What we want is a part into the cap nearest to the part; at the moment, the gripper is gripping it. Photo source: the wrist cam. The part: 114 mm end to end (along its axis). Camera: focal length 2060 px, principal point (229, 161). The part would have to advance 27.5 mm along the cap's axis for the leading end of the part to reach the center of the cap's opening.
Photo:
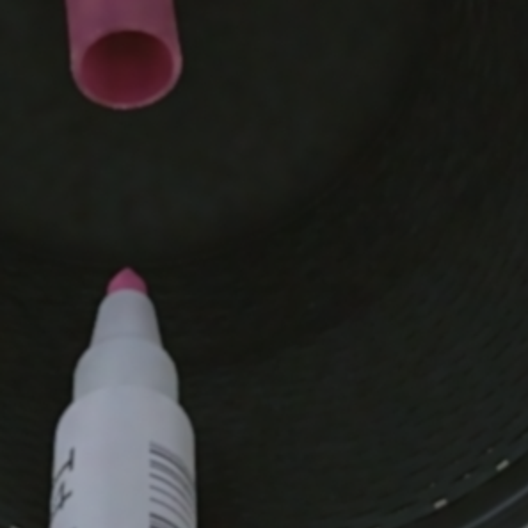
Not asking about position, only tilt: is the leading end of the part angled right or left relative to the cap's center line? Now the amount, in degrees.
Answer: right, 4°
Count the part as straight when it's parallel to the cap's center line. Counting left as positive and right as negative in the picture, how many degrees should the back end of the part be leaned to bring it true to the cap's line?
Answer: -4°
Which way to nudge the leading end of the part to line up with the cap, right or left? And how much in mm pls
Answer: right, 2 mm
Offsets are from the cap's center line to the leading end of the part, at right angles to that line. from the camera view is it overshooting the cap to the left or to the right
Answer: to the left
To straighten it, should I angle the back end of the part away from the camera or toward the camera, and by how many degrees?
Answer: Away from the camera, 11 degrees
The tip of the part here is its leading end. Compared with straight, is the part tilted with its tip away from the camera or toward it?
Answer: It's tilted with its tip away from the camera.
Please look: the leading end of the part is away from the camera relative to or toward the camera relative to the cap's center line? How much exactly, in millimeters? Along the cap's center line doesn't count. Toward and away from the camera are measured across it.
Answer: away, 1 mm
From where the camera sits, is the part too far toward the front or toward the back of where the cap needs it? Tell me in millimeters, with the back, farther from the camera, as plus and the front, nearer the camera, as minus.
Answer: +1 mm
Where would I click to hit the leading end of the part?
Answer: (127, 272)
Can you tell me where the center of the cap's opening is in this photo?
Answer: (127, 67)
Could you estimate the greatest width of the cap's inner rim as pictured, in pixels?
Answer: 94 px
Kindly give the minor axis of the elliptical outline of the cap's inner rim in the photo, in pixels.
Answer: 73 px
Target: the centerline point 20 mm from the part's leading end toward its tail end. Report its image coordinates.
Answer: (125, 407)
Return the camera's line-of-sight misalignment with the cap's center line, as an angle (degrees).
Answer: 38°
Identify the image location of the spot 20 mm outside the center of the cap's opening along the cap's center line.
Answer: (142, 202)
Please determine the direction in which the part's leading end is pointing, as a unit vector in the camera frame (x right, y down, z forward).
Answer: [-0.03, -0.50, 0.87]
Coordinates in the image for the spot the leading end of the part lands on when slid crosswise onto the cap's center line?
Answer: (149, 258)
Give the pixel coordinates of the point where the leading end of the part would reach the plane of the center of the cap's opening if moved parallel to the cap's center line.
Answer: (107, 80)
